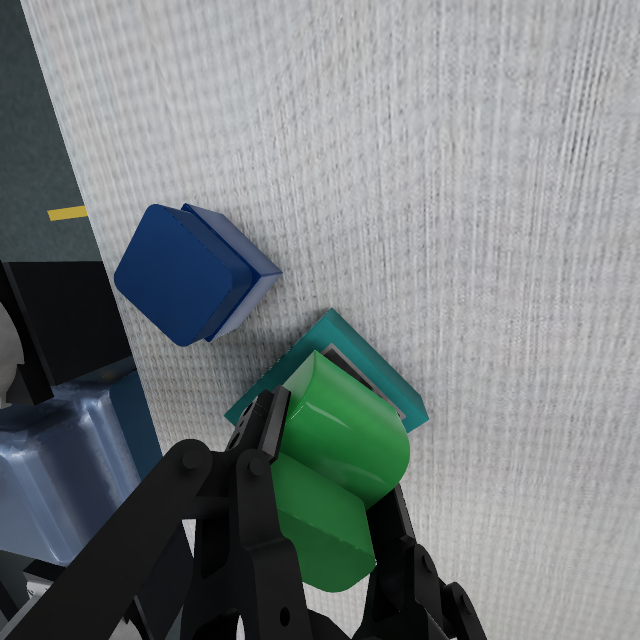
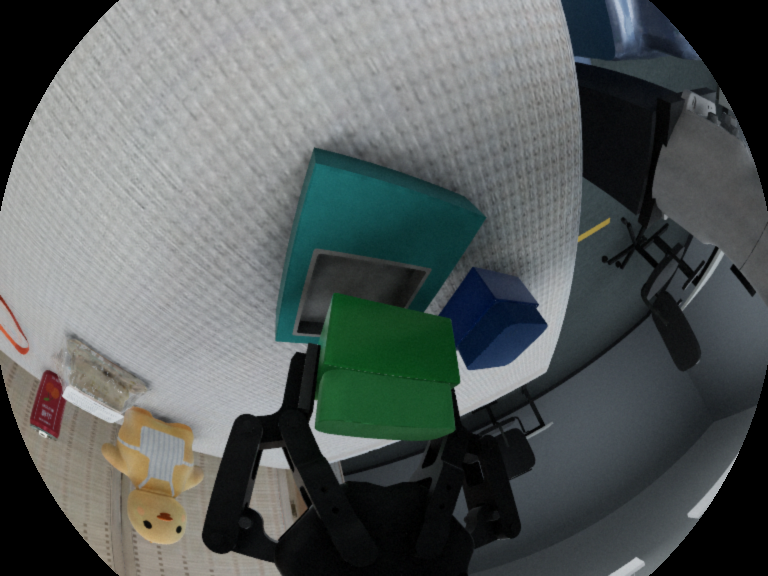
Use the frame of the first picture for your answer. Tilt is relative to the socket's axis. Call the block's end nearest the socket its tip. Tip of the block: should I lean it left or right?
Right.

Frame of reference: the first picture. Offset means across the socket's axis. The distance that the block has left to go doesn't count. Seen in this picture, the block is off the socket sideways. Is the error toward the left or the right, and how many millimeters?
Toward the left, 5.1 mm

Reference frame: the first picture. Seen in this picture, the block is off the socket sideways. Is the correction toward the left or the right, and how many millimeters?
Toward the right, 5.1 mm

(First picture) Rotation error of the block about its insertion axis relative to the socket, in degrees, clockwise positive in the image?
-4

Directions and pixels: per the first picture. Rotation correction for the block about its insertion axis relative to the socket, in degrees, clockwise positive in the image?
+4

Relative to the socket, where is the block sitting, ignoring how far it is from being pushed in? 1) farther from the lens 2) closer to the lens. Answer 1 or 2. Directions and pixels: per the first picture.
2

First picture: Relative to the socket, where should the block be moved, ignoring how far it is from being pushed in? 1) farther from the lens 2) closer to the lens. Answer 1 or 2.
1

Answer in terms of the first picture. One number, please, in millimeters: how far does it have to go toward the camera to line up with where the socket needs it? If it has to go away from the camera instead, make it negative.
-8.8 mm
